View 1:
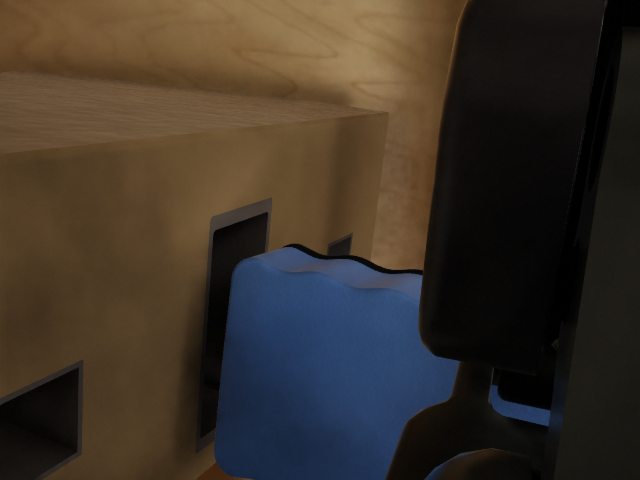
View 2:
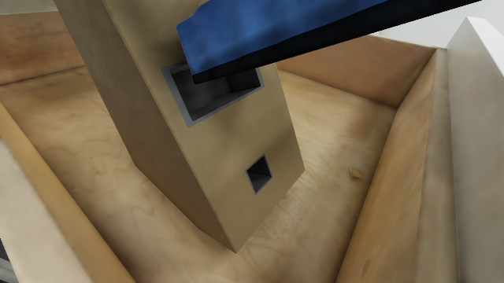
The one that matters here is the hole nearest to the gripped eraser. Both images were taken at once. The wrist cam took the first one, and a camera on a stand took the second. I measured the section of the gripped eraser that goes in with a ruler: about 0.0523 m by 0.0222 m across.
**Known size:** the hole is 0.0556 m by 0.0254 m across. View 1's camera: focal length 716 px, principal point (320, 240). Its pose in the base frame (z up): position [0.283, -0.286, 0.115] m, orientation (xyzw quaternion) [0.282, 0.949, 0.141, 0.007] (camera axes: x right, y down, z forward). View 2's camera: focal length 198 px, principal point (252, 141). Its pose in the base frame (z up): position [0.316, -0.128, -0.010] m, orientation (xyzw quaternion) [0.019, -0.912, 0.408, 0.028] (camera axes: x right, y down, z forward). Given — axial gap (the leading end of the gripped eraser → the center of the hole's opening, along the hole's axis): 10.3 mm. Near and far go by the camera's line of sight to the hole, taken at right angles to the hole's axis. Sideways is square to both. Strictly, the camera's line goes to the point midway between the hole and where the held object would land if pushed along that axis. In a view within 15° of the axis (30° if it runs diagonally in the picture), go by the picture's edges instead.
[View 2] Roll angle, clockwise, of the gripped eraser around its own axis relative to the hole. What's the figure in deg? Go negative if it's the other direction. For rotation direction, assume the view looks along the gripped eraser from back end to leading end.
5
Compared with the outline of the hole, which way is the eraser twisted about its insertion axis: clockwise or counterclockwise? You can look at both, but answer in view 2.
It's twisted clockwise.
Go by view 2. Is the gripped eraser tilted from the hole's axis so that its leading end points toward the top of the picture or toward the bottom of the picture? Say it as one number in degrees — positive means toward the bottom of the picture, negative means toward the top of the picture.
-1
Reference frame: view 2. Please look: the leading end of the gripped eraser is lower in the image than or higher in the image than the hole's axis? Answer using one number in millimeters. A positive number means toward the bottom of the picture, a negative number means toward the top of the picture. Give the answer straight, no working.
-12.1
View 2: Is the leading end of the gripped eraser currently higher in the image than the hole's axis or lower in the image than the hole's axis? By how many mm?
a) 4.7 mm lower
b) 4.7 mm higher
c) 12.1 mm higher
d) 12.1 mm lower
c
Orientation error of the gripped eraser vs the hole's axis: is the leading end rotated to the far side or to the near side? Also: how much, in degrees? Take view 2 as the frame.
1° to the near side
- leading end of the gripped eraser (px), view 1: (244, 351)
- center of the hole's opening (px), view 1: (234, 323)
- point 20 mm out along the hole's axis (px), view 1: (303, 344)
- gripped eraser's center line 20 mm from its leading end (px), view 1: (320, 373)
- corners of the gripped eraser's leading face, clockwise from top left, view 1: (229, 260), (277, 247), (256, 428), (208, 462)
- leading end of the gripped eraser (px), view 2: (226, 51)
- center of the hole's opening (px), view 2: (223, 79)
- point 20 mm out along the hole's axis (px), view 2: (248, 71)
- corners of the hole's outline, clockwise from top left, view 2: (167, 69), (248, 45), (261, 86), (192, 121)
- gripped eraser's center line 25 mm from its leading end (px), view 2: (265, 34)
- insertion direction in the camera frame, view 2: [-0.70, -0.03, 0.71]
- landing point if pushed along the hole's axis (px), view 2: (214, 57)
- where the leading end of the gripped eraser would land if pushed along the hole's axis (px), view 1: (207, 340)
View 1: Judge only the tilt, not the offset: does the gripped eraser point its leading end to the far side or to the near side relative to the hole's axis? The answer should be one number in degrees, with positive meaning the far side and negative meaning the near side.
-1
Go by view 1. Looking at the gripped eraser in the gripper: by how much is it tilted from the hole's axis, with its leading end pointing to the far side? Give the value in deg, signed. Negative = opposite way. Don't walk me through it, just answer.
-1
